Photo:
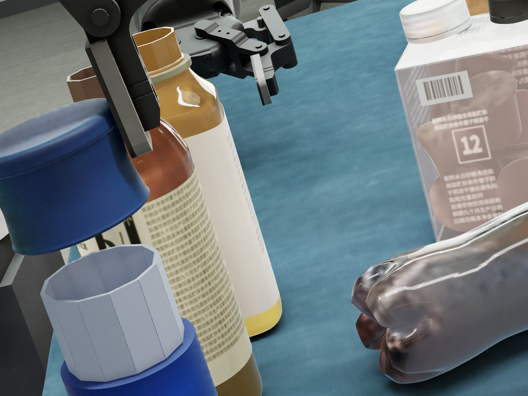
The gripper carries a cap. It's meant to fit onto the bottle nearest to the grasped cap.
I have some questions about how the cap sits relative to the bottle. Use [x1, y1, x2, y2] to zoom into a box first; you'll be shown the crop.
[0, 60, 260, 320]
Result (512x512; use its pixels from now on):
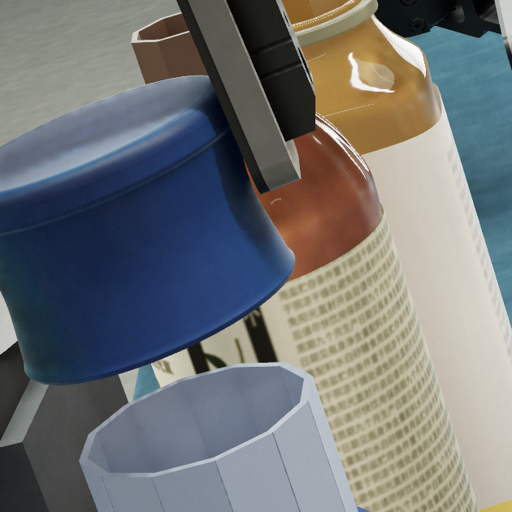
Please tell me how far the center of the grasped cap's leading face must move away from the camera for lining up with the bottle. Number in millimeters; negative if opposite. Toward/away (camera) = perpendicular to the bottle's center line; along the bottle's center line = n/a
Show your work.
Leading end at [162, 315], bottle at [196, 417]
Gap along the axis ≈ 17.3 mm
Pushed straight on, it lands at [195, 410]
Its miss has a component of 7.5 px away from the camera
Scale that way ≈ 2.21 px/mm
Offset = 7.5 / 2.21 = 3.4 mm
So: -3.4
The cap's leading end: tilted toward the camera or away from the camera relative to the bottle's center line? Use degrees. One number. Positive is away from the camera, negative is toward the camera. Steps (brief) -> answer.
Leading end at [162, 315]
30 mm back along its center line: [87, 147]
If it were straight, that would be at [101, 145]
The difference has a component of 2.8 px away from the camera
At about 1.62 px/mm, that's 2.8 / 1.62 = 1.7 mm
Its tail end leans asin(1.7 / 30) = 3° that way, so its leading end points toward the camera
So: -3
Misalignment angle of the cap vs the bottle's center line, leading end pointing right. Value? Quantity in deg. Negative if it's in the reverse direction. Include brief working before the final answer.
Leading end at [162, 315]
30 mm back along its center line: [87, 147]
If it were straight, that would be at [101, 145]
The difference has a component of 14.3 px left
At about 6.43 px/mm, that's 14.3 / 6.43 = 2.2 mm
Its tail end leans asin(2.2 / 30) = 4° that way, so its leading end points right
So: 4
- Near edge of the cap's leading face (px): [175, 354]
